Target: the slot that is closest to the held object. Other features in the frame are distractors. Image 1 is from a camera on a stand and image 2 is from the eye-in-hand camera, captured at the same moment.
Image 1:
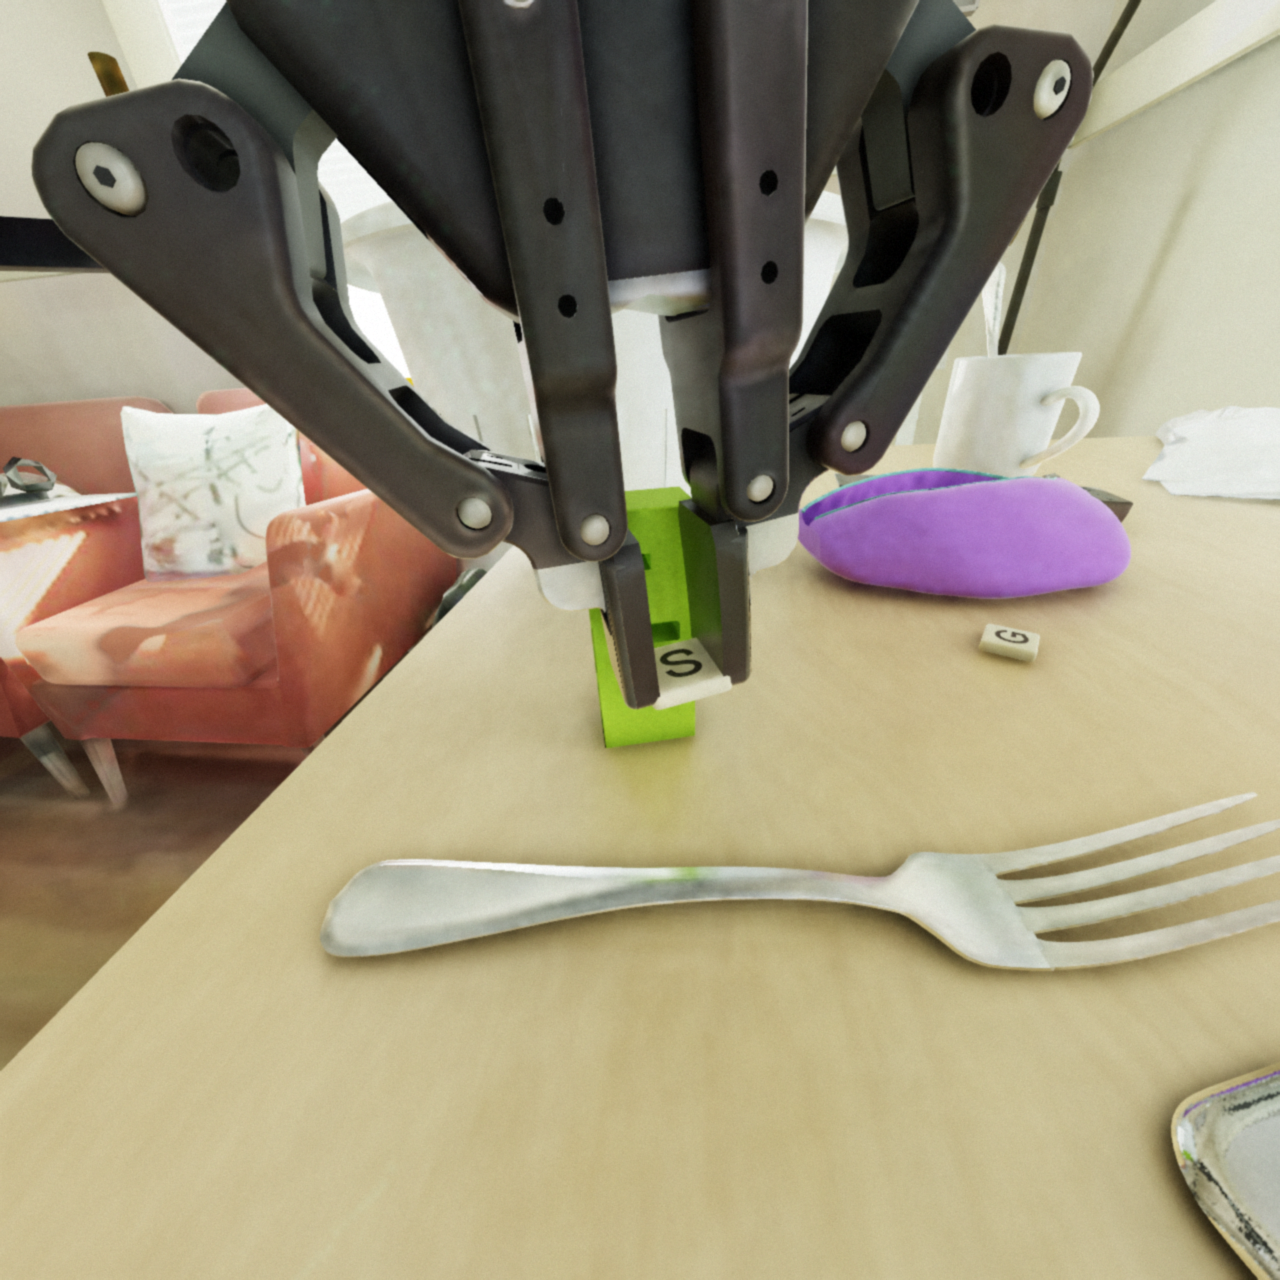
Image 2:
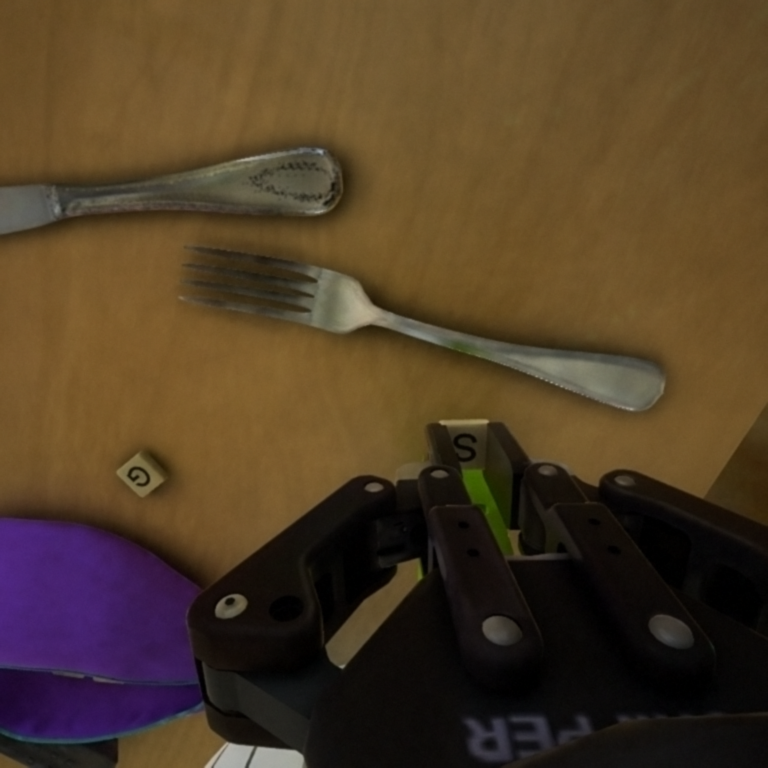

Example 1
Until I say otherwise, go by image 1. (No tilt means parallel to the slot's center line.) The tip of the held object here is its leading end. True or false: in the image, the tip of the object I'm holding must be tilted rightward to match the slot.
True
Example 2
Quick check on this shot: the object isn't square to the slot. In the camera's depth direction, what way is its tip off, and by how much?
Toward the camera, 2°
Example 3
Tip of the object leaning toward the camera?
Yes
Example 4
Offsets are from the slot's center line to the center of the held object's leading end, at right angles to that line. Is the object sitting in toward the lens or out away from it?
in
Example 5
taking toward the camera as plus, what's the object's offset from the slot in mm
+4.9 mm
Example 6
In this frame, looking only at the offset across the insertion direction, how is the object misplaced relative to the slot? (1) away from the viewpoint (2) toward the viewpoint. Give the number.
2
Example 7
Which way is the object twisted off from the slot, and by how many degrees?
Counterclockwise, 6°
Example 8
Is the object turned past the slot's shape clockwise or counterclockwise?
counterclockwise
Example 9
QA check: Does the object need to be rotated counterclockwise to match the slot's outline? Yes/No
No
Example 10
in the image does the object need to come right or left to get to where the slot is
left
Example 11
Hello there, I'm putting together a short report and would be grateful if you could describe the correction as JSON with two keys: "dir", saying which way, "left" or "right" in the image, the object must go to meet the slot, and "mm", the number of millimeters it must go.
{"dir": "left", "mm": 4.5}
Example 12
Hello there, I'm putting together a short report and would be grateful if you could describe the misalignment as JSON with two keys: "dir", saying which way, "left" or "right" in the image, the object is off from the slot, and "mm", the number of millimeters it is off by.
{"dir": "right", "mm": 4.5}
